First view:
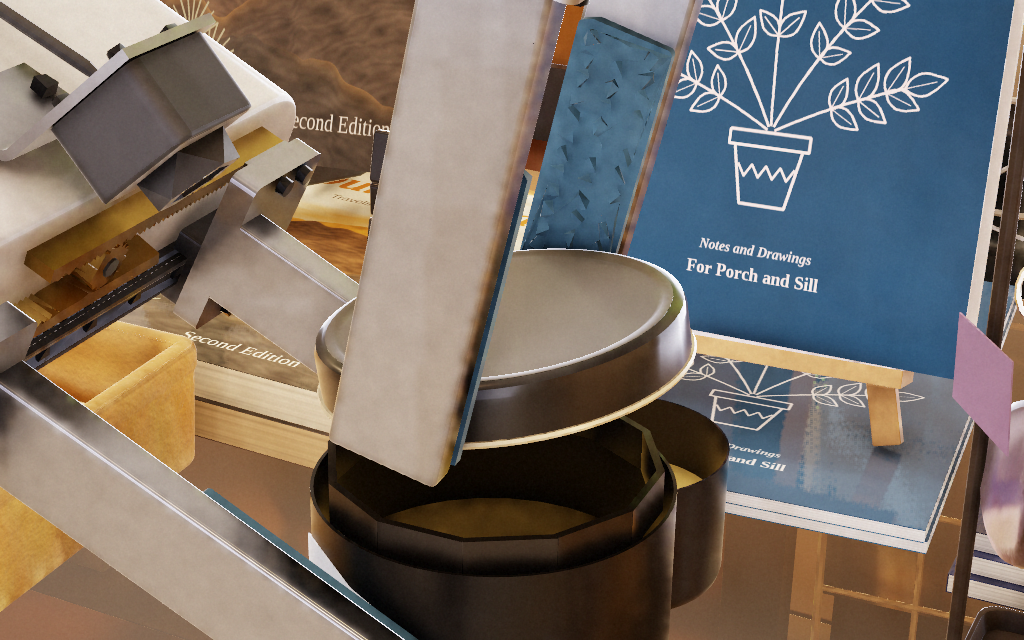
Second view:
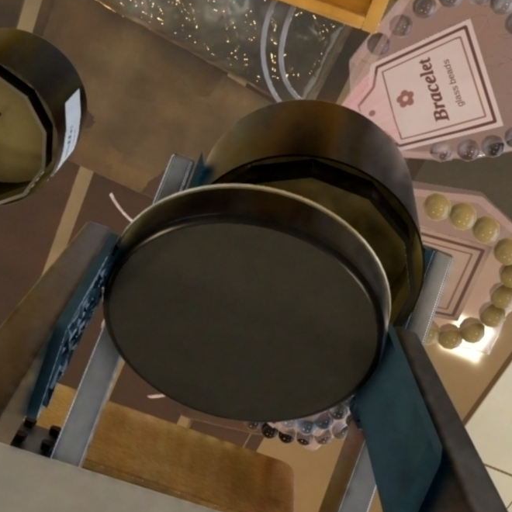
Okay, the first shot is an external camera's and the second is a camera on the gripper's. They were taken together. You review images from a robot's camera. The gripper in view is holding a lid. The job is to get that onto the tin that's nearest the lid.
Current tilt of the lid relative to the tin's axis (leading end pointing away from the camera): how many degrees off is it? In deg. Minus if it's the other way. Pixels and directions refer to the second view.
-9
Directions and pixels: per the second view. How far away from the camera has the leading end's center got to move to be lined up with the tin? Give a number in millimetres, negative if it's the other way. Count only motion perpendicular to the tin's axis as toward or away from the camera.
+0.1
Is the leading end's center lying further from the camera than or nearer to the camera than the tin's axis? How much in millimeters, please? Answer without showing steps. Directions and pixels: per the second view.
0.1 mm nearer
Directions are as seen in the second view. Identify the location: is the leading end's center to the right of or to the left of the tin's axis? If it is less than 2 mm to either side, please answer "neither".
left
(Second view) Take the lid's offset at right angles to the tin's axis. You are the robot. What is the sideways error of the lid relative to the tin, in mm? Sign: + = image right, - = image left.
-11.2 mm
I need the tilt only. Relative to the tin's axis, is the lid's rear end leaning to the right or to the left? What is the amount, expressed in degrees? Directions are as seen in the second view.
1° left
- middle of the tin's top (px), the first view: [493, 454]
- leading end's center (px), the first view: [506, 365]
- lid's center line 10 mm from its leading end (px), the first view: [498, 313]
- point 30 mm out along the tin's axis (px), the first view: [495, 296]
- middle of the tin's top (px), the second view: [296, 278]
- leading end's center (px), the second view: [247, 299]
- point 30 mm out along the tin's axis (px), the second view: [289, 354]
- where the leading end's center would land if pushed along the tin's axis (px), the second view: [252, 272]
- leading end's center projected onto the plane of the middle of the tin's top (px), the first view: [505, 426]
